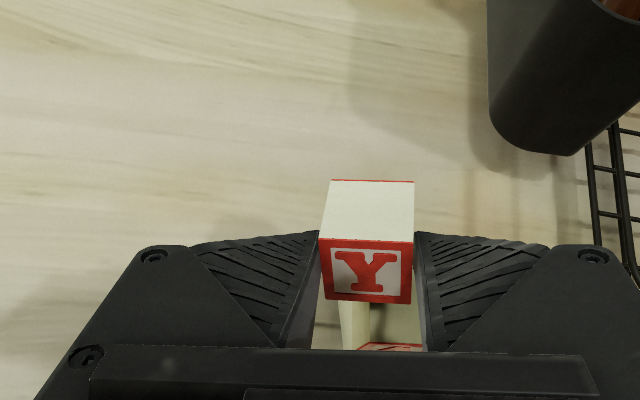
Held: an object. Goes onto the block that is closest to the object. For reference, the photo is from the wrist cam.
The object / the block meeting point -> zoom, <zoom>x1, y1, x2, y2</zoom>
<zoom>170, 80, 490, 400</zoom>
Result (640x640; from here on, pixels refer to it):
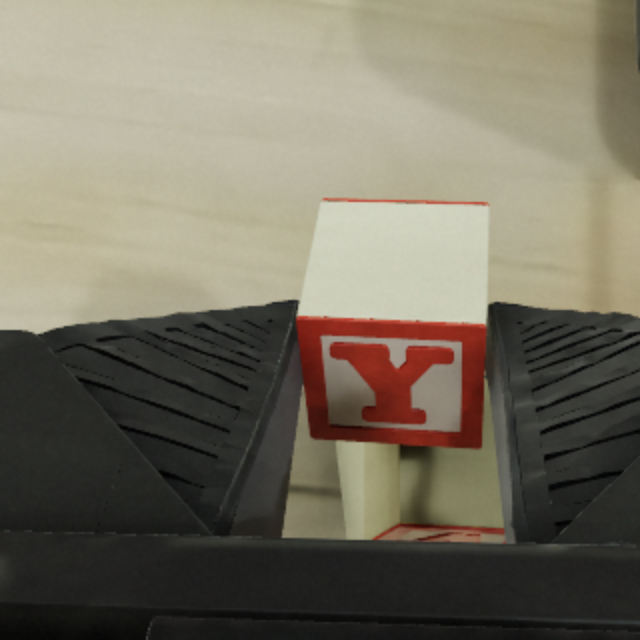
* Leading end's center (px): [401, 378]
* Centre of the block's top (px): [473, 449]
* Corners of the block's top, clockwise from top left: [397, 366], [542, 377], [552, 535], [398, 527]
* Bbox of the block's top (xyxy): [397, 366, 552, 535]
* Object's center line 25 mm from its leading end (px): [398, 275]
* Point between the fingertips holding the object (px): [394, 288]
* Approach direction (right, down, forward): [-0.17, 0.38, 0.91]
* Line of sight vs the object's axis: 42 degrees
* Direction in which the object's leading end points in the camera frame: [0.08, 0.76, 0.65]
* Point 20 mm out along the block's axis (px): [509, 425]
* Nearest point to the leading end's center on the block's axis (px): [496, 434]
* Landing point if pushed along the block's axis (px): [384, 396]

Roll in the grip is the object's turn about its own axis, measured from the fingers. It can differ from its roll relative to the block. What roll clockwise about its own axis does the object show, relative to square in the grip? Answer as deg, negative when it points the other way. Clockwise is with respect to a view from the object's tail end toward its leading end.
4

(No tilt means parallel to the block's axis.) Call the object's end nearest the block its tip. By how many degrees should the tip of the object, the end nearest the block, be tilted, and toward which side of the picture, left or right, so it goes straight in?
13° to the left

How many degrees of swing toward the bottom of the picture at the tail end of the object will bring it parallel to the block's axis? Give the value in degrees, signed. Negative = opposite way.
27

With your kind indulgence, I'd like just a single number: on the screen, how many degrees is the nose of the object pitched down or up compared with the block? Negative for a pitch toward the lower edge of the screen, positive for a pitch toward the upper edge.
-27°

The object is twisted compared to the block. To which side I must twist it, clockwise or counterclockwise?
Counterclockwise

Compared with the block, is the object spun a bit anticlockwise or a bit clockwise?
clockwise

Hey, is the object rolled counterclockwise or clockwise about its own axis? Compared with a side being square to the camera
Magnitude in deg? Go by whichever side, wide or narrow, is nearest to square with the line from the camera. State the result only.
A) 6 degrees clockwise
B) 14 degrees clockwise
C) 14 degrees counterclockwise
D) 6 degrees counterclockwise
A

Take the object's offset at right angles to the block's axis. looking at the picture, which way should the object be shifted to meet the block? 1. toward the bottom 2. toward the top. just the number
1

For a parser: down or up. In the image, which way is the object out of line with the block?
up
